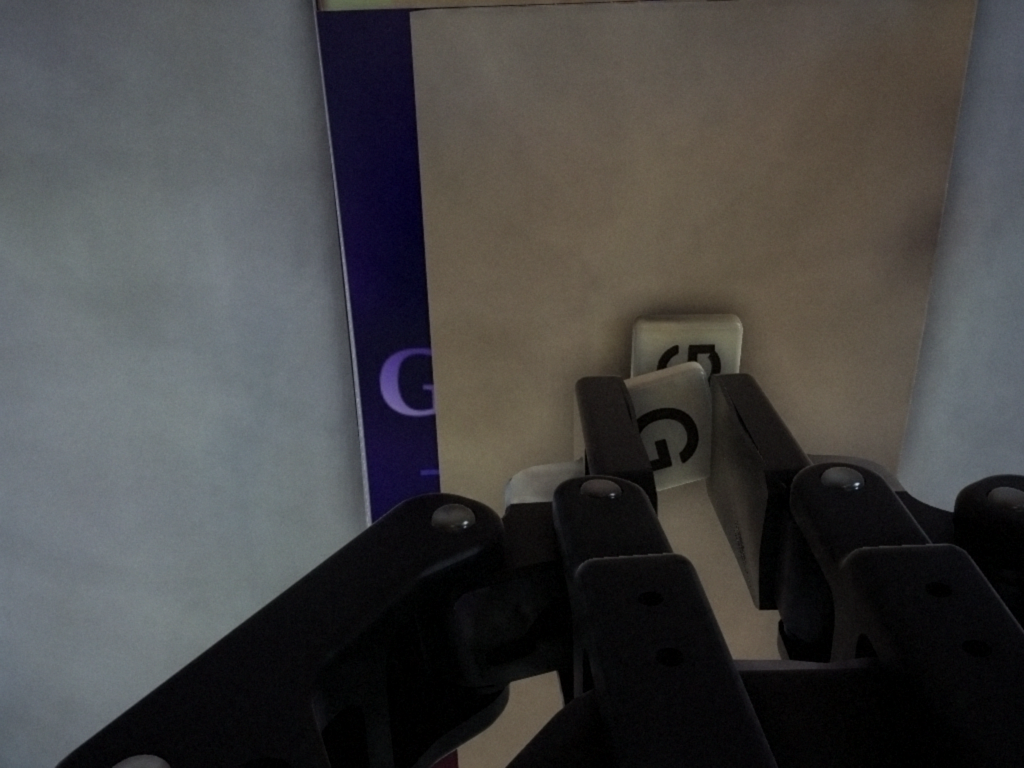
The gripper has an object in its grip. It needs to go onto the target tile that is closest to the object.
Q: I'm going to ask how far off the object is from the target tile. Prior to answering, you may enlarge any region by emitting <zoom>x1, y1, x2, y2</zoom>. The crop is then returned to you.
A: <zoom>420, 250, 790, 620</zoom>
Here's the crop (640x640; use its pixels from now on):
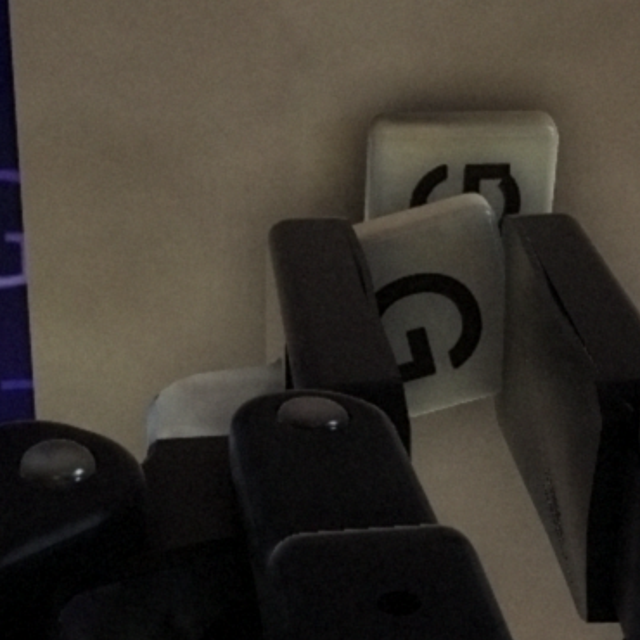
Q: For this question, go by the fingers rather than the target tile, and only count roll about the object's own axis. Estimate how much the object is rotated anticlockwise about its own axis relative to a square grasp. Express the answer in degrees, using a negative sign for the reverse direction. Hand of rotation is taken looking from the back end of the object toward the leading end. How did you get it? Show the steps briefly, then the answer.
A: Across its leading end, its midline runs from [313, 331] to [504, 278]
Square in the fingers, that would run from [310, 308] to [507, 301]
So it's rolled about 14° anticlockwise
So: 14
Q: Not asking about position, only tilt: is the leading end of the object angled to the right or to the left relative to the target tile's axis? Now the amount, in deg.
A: Left, 4°
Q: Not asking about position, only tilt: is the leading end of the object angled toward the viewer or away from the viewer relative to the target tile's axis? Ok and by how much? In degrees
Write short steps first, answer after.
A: If it were straight, the object would be seen about 31° from end-on
It's seen about 22° from end-on
Its back end leans 31 - 22 = 9° toward the viewer, so its leading end points away from the viewer
So: Away, 9°
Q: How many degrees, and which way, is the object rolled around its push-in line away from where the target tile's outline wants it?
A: 15° counterclockwise.
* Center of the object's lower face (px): [409, 305]
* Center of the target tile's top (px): [461, 211]
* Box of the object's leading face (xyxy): [288, 187, 526, 418]
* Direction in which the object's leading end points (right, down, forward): [-0.03, -0.30, 0.95]
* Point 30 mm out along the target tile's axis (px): [516, 361]
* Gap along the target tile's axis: 14.7 mm
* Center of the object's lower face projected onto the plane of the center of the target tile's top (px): [389, 235]
